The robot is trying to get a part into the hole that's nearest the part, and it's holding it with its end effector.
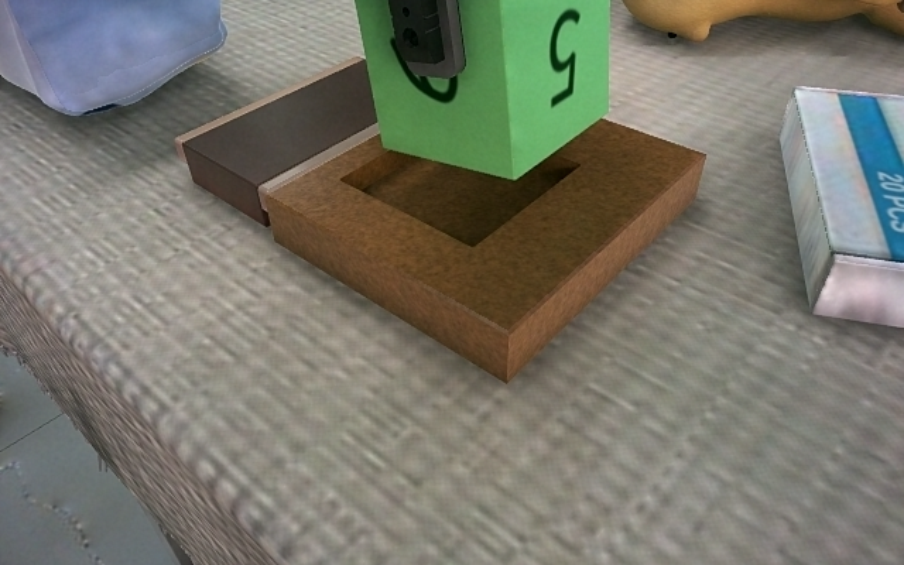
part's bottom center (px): (496, 131)
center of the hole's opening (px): (461, 172)
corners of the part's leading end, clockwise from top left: (381, 149), (481, 92), (609, 113), (515, 182)
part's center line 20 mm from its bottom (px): (491, 82)
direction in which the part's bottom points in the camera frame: [0.12, 0.81, 0.57]
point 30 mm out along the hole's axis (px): (460, 103)
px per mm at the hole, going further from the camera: 1.3
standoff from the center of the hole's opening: 12.2 mm
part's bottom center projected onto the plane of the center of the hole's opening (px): (495, 157)
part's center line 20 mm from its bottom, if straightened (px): (497, 84)

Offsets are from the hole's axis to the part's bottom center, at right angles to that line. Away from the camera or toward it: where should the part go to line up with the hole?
Toward it

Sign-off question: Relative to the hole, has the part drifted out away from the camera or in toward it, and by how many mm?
Out away from the camera, 11.2 mm

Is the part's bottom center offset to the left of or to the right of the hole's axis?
right

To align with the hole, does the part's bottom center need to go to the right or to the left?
left

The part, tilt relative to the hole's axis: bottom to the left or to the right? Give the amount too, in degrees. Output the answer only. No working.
6° right

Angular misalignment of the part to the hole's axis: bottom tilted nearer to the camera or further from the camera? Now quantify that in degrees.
6° nearer

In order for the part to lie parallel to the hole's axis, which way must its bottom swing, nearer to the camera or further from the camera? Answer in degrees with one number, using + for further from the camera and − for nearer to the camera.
6

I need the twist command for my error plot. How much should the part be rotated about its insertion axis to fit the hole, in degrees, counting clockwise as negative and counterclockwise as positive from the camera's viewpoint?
-2°

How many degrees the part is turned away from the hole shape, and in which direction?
2° counterclockwise
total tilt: 9°
